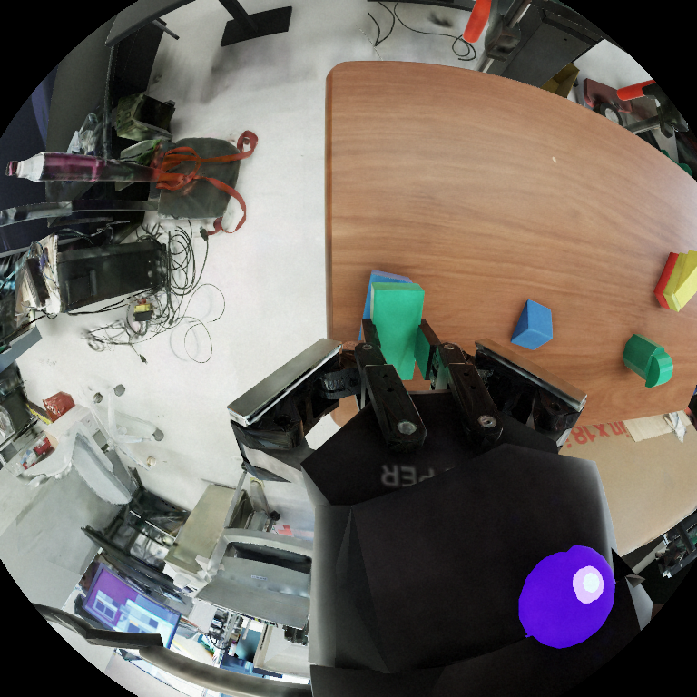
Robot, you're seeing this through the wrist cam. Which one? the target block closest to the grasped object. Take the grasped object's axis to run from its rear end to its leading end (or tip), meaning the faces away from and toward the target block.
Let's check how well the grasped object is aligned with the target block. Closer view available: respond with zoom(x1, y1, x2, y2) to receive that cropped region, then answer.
zoom(320, 180, 510, 370)
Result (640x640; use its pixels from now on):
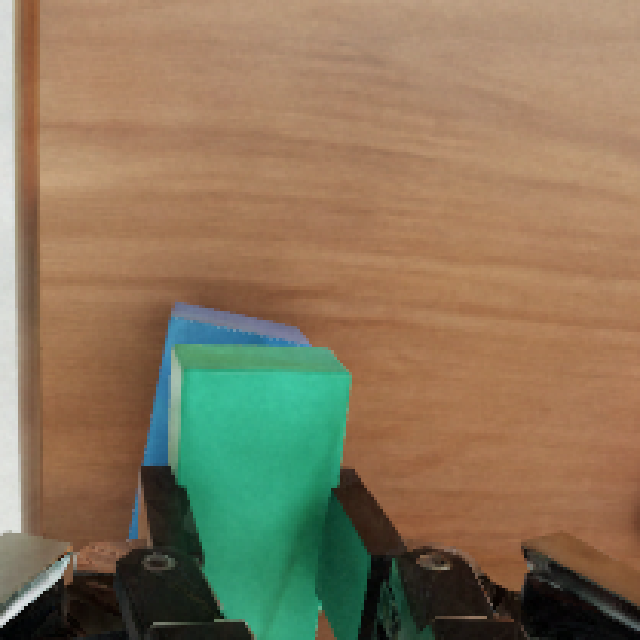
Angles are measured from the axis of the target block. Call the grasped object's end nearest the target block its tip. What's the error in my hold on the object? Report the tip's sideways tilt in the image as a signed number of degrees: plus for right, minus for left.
-6°
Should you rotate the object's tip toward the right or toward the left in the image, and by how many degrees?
Toward the right, 6°
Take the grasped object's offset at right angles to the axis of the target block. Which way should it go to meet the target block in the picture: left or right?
Left
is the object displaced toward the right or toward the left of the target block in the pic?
toward the right
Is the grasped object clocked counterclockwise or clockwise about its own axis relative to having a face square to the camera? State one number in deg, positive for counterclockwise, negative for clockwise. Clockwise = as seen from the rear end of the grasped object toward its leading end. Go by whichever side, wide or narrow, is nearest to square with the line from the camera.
-22
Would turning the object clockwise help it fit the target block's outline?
Yes.
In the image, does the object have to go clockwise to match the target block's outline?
Yes.
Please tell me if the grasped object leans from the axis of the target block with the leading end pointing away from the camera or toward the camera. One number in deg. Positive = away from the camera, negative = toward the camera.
-9
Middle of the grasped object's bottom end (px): (239, 498)
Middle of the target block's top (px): (212, 470)
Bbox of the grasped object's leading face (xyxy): [158, 343, 329, 632]
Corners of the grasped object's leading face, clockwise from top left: (171, 343), (329, 346), (294, 630), (158, 632)
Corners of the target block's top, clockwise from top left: (170, 314), (315, 345), (248, 612), (116, 586)
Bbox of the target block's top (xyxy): [116, 314, 315, 612]
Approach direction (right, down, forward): [0.11, -0.37, 0.92]
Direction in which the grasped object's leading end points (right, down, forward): [-0.03, -0.51, 0.86]
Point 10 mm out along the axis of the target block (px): (212, 484)
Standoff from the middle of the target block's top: 18.9 mm
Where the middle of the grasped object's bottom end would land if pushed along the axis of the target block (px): (236, 470)
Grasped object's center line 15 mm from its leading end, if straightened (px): (243, 524)
